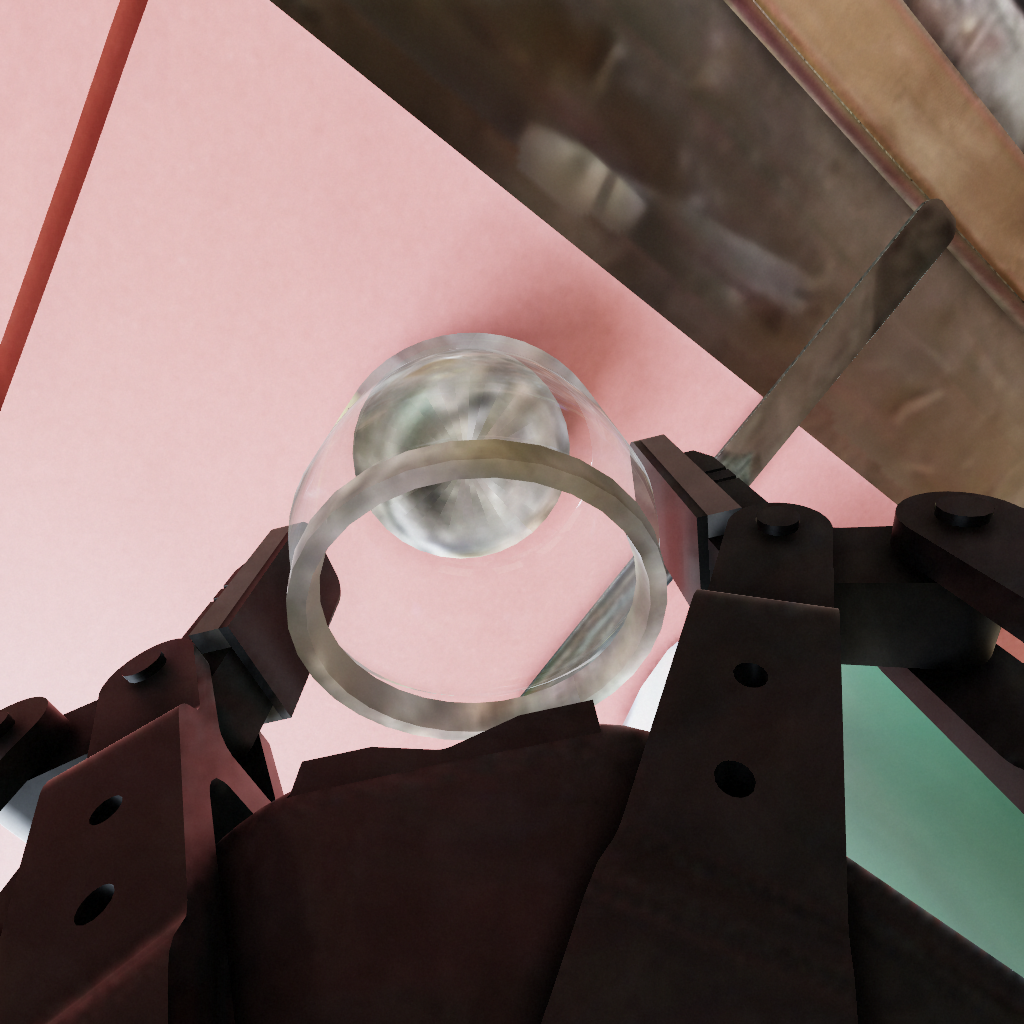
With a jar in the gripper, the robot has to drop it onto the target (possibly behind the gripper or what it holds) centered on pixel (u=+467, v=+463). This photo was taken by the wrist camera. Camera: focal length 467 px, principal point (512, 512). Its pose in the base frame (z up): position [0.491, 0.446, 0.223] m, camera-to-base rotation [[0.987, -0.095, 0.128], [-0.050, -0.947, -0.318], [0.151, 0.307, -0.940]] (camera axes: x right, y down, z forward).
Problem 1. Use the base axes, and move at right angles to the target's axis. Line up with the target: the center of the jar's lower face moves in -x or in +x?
-x
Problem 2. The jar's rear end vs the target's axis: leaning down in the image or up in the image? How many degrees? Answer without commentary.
down, 13 deg
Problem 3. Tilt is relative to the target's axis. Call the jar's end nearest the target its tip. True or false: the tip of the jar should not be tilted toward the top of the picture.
True
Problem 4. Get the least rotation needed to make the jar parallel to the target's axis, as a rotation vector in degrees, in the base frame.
[-13, 4, 0]
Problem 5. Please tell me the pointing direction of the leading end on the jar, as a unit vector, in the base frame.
[0.07, 0.23, -0.97]
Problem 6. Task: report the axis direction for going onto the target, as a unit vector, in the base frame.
[0.00, 0.00, -1.00]
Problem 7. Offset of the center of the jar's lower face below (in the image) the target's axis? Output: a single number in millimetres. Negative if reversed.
-0.9
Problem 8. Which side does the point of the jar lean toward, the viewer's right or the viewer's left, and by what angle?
The viewer's right, 3°
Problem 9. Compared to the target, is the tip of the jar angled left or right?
Right.
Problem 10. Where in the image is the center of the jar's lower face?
(475, 468)
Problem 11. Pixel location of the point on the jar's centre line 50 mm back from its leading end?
(481, 580)
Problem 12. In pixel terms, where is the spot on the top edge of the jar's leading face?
(472, 339)
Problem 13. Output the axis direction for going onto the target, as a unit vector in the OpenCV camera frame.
[-0.15, -0.31, 0.94]
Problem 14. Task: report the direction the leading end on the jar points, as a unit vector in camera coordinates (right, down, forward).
[-0.09, -0.52, 0.85]
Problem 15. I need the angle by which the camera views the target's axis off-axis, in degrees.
12 deg
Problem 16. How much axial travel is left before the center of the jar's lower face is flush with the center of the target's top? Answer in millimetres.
Hard to tell from nearly end-on: probably 0 to 15 mm. A look from the side would settle it.
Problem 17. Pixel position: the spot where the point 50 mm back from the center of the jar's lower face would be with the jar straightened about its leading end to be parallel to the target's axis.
(496, 527)
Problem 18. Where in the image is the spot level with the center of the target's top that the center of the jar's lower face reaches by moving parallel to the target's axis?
(472, 460)
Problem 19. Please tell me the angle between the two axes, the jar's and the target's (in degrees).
14 deg
